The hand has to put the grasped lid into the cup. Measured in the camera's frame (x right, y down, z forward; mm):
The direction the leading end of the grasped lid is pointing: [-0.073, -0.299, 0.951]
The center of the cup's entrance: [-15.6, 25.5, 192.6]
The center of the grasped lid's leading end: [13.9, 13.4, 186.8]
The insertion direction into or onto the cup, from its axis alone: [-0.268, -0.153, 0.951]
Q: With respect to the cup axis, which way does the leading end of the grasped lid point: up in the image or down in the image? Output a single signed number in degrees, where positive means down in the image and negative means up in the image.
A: -8
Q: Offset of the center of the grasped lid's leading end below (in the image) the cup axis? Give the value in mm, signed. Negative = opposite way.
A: -12.9
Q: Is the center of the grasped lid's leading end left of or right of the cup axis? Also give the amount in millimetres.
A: Right, 27.5 mm
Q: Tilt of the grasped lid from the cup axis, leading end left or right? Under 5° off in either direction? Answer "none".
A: Right
